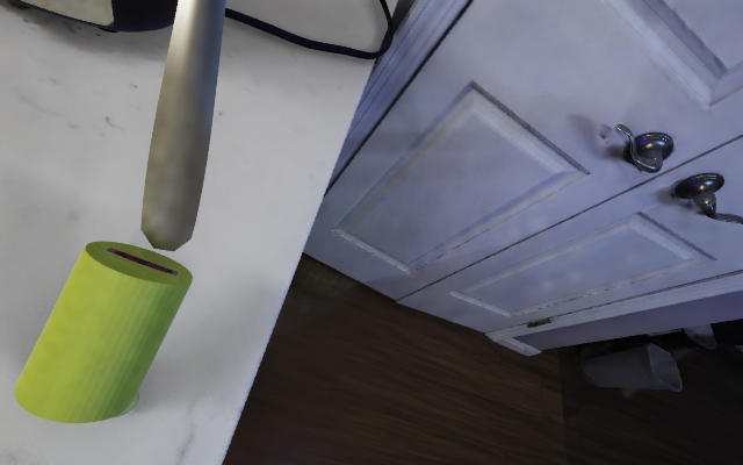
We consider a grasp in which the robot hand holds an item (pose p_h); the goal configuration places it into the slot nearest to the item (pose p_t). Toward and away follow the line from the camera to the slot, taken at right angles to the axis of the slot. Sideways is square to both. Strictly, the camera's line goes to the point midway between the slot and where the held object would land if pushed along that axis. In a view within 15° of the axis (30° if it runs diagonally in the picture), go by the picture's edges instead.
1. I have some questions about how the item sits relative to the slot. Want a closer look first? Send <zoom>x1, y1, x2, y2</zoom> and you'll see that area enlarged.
<zoom>40, 90, 300, 350</zoom>
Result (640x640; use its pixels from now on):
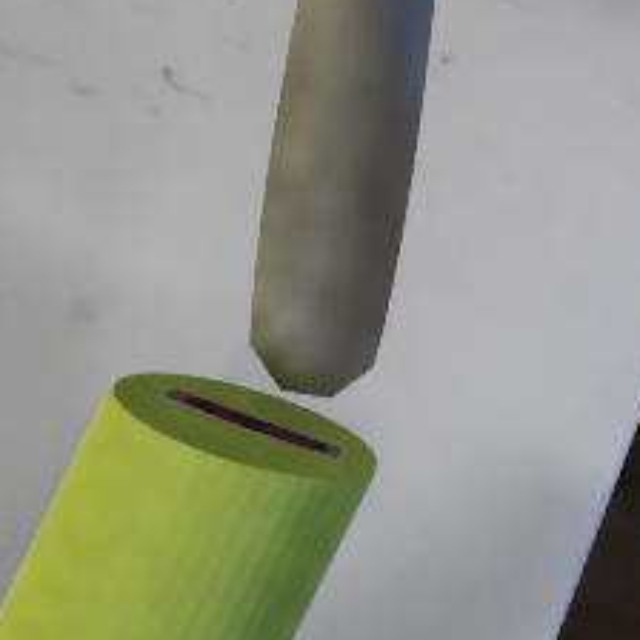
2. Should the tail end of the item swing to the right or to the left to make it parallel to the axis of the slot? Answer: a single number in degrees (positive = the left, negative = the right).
-15
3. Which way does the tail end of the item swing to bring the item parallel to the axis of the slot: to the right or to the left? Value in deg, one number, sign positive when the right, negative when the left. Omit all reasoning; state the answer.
15
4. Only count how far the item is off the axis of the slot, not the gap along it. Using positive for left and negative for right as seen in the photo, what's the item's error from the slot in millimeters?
-4 mm
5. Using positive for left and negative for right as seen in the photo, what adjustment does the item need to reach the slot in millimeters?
+4 mm
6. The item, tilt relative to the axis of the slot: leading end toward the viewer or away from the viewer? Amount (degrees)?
7° away
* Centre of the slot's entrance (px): (255, 424)
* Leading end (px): (307, 393)
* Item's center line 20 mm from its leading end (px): (328, 260)
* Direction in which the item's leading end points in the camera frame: [-0.28, 0.93, 0.22]
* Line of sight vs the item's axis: 68°
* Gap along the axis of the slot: 7 mm
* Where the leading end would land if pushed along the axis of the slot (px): (287, 434)
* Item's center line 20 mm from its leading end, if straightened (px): (368, 269)
